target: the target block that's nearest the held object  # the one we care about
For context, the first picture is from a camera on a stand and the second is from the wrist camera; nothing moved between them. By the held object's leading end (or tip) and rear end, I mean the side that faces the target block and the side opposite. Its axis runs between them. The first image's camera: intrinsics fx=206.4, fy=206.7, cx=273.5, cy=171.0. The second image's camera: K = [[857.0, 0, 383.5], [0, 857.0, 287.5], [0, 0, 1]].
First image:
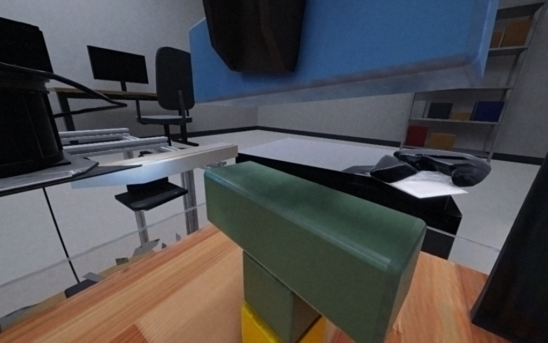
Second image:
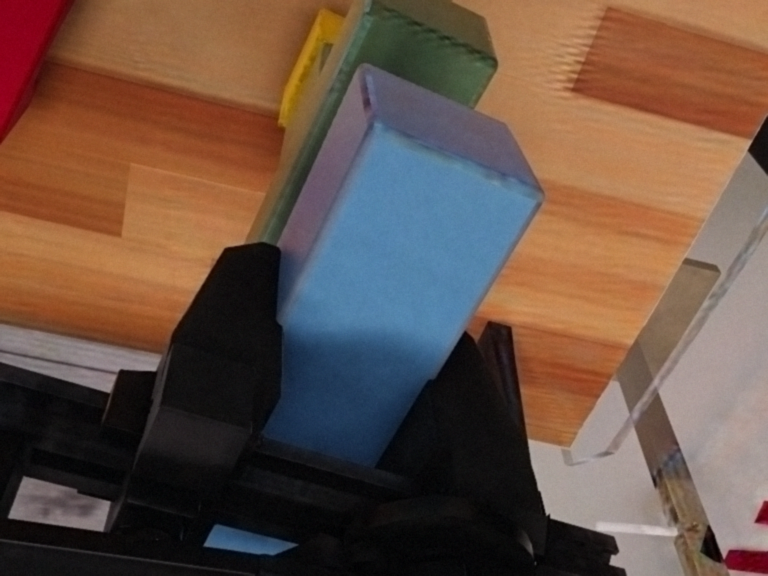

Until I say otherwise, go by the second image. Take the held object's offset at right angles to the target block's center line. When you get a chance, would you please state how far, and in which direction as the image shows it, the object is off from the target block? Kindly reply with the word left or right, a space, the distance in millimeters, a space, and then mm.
left 2 mm
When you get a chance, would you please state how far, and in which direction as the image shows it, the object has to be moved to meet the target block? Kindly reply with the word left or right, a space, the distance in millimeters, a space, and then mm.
right 2 mm
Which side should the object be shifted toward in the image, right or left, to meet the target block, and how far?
Right, 2 mm
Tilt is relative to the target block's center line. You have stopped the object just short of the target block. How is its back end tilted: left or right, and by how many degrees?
Right, 3.6°
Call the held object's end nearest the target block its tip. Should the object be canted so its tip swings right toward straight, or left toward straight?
Right
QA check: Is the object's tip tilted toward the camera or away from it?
The tip is tilted 3.9° away from the camera.
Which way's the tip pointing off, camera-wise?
Away from the camera.
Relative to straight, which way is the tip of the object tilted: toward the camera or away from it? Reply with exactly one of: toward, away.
away
